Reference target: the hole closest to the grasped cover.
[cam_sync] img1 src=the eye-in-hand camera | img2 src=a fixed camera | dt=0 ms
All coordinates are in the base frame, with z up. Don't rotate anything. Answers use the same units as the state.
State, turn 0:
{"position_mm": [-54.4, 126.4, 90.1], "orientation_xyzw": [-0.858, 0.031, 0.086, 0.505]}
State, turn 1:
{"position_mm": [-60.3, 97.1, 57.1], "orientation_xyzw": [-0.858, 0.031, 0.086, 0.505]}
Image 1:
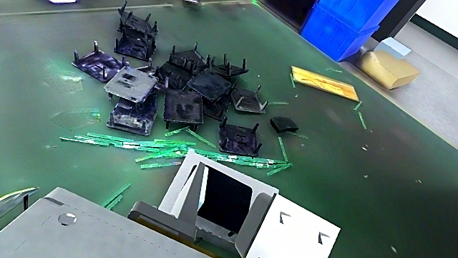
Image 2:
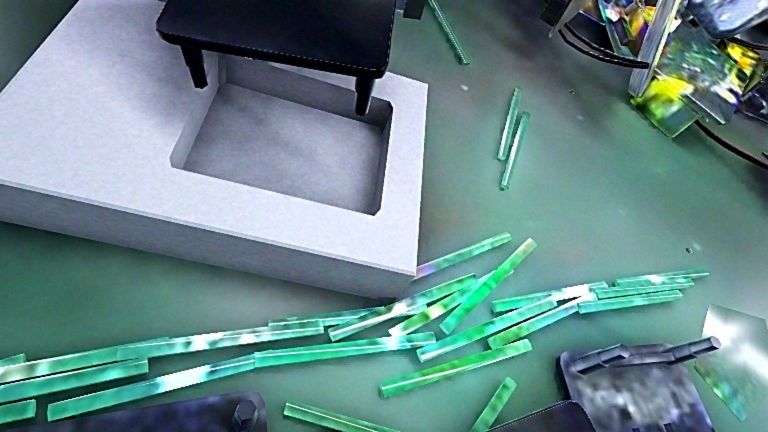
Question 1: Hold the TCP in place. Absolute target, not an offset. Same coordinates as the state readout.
[-60.3, 97.1, 57.1]
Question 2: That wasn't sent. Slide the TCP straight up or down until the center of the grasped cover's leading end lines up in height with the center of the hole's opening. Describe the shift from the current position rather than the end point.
[0.0, 0.0, -8.3]
